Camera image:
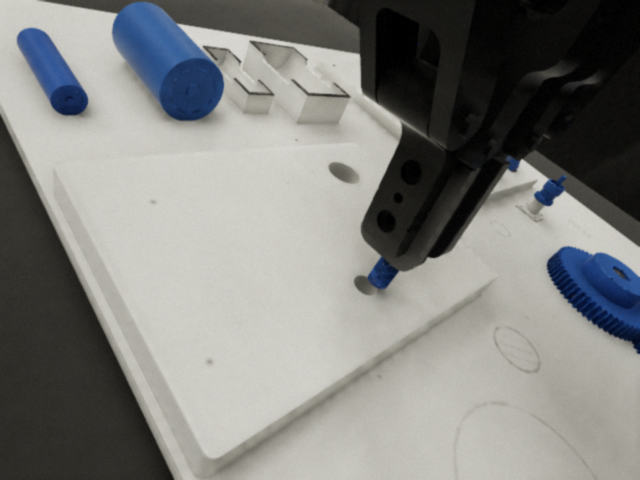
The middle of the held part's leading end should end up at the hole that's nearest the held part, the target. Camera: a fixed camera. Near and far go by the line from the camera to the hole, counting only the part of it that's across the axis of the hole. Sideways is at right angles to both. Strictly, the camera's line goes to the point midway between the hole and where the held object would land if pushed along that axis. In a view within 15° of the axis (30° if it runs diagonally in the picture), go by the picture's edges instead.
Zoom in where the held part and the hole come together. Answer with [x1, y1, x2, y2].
[330, 250, 430, 350]
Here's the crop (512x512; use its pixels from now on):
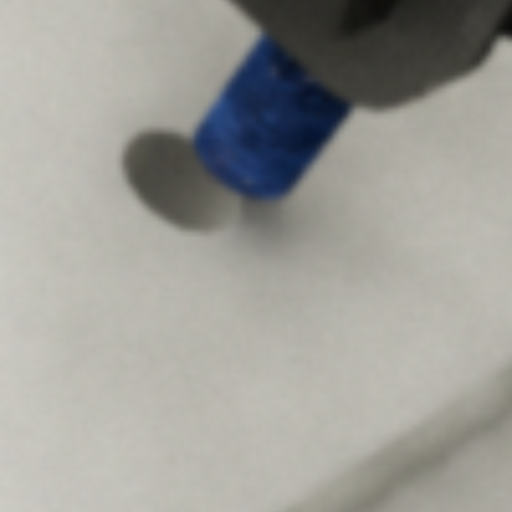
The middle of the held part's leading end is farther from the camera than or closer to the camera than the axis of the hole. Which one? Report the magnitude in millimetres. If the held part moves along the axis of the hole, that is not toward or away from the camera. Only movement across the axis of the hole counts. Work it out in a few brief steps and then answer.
Lower end at x=243, y=159, hole at x=182, y=179
Gap along the axis ≈ 2.6 mm
Pushed straight in, it lands at x=226, y=182
Its miss has a component of 23.2 px farther from the camera
Scale that way ≈ 8.93 px/mm
Offset = 23.2 / 8.93 = 2.6 mm
Answer: Farther, 2.6 mm
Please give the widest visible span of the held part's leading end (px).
114 px
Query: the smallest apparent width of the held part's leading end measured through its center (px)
69 px
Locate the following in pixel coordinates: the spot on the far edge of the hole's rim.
x=206, y=147
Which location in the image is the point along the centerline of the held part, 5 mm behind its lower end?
x=277, y=113
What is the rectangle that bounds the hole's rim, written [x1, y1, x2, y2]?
[126, 130, 239, 230]
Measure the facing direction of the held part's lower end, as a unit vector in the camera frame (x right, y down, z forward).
[-0.37, 0.70, 0.61]
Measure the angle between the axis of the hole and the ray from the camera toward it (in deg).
51°
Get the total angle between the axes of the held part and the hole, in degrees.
1°
